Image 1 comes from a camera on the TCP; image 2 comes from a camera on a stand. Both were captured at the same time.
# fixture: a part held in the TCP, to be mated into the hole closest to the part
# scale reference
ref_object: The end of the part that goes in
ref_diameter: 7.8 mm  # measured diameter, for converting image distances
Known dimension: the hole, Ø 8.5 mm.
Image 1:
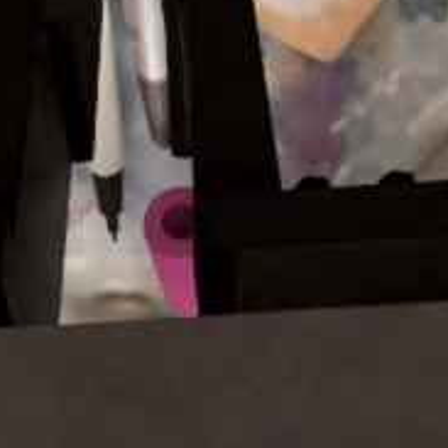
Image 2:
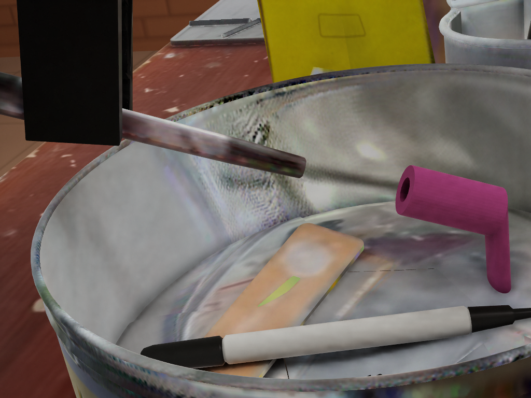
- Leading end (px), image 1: [168, 135]
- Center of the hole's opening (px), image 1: [180, 221]
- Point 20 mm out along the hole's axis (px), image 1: [168, 178]
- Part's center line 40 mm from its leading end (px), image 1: [151, 19]
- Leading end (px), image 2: [303, 168]
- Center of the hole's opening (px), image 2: [404, 189]
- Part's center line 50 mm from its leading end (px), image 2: [154, 131]
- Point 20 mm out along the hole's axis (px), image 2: [347, 175]
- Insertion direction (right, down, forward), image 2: [0.96, 0.22, 0.16]
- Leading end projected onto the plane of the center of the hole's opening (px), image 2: [402, 191]
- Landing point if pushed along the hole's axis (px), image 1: [187, 213]

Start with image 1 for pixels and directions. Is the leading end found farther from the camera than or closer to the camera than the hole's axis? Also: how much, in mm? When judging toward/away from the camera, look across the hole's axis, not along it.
Farther, 1.3 mm

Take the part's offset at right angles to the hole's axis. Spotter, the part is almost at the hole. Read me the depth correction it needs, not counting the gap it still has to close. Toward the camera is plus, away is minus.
+1.3 mm

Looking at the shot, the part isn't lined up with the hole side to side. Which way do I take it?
Left

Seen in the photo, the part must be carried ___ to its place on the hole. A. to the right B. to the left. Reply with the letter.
B

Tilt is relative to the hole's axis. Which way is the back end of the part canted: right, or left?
It's canted right.

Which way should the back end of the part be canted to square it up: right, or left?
It should be canted left.

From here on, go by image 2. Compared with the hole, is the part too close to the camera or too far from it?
Too far

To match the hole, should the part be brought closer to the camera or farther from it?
Closer
